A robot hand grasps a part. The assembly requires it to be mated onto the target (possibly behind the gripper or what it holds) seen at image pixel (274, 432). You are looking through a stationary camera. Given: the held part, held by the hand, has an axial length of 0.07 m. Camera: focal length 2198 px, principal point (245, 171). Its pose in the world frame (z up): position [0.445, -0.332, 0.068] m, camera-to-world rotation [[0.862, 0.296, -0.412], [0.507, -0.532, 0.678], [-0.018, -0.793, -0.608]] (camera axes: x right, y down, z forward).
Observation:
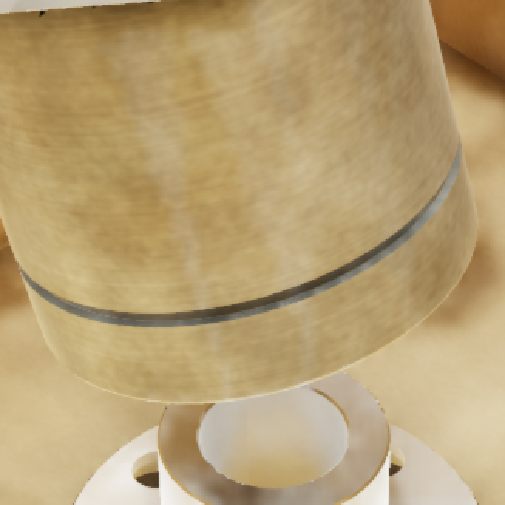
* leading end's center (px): (257, 263)
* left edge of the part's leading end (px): (41, 307)
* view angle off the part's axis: 57°
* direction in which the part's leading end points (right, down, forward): [0.24, 0.83, 0.51]
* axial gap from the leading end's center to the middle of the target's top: 27 mm
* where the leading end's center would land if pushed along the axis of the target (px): (260, 434)
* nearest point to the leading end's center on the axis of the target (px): (271, 261)
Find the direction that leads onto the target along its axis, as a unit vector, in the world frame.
[0.00, 0.00, -1.00]
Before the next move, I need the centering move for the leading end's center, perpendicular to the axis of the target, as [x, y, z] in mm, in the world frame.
[1.2, 1.1, 0.0]
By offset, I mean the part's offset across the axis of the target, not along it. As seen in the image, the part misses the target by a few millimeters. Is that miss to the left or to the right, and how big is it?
To the left, 2 mm
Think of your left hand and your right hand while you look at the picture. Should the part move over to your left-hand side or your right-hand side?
It should move over to the right-hand side.
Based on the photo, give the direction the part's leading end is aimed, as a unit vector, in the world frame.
[0.24, 0.02, -0.97]
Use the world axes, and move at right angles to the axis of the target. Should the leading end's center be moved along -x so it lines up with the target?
no
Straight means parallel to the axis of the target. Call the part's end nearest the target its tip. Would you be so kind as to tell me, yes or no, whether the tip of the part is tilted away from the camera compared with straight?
No
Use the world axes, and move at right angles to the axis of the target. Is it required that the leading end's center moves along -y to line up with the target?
no
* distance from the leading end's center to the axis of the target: 2 mm
